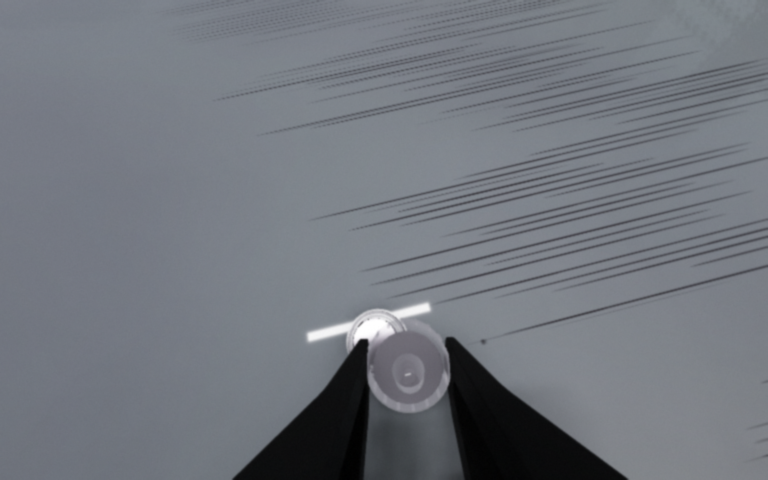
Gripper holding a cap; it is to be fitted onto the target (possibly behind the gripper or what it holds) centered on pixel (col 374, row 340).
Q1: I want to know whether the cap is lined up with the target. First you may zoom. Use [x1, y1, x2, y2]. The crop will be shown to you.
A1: [320, 250, 520, 450]
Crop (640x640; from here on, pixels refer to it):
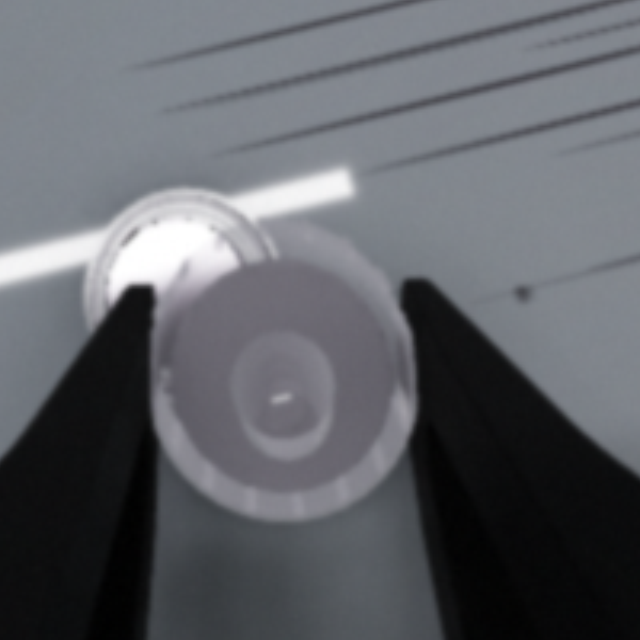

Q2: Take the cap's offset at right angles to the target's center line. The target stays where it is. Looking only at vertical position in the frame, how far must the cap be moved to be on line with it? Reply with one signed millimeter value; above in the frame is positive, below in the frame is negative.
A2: +7.4 mm

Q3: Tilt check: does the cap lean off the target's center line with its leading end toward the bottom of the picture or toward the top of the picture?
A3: Up

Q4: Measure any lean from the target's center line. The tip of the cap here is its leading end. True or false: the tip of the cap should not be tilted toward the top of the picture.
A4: True

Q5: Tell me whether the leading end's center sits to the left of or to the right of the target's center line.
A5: Right

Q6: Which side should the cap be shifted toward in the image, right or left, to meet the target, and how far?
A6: Left, 13.8 mm
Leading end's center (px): (277,345)
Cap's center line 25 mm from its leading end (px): (288,433)
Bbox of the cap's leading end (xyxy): [152, 214, 404, 480]
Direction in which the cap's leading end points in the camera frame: [0.04, 0.10, 0.99]

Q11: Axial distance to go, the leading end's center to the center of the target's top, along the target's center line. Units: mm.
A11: Unclear from nearly end-on: about 12 to 26 mm. A side view would help.
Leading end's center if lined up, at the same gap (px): (165,281)
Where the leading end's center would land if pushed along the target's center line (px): (275,346)
